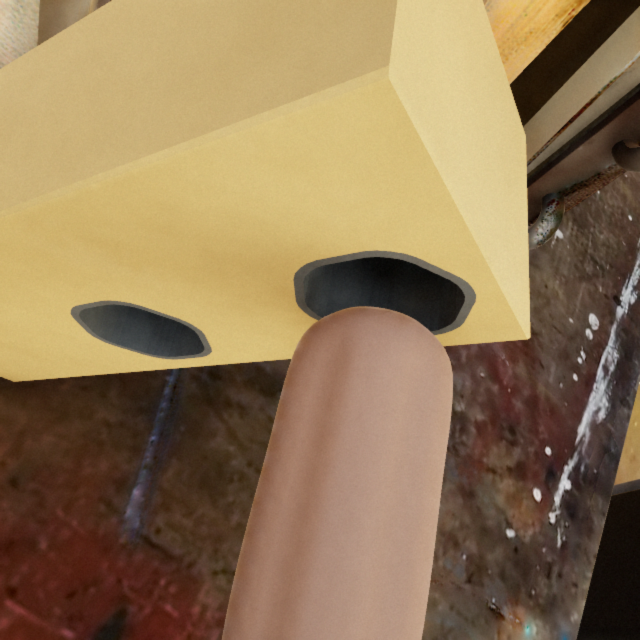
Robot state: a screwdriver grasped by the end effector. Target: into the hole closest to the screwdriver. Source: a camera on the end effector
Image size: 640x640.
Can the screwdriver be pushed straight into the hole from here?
Not yet. Tilt the screwdriver's back end 4° right and 2° closer to the camera, pivoting on its leading end. Then push it straight in.
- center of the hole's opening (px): (381, 301)
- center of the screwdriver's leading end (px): (379, 326)
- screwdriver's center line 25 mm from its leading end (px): (356, 452)
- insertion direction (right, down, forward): [0.14, -0.90, 0.42]
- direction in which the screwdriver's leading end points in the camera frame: [0.21, -0.90, 0.38]
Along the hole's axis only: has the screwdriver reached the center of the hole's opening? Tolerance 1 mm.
no
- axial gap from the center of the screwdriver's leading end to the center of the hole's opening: 5.6 mm
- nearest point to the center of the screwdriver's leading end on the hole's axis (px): (378, 326)
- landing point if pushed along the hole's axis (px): (382, 301)
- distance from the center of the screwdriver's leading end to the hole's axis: 0.3 mm
